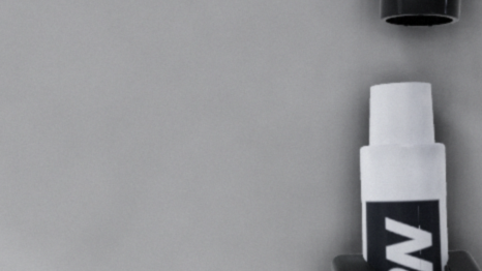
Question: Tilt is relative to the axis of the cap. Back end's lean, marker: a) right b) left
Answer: a
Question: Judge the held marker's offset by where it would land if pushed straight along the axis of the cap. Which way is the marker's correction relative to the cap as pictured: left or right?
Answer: Right
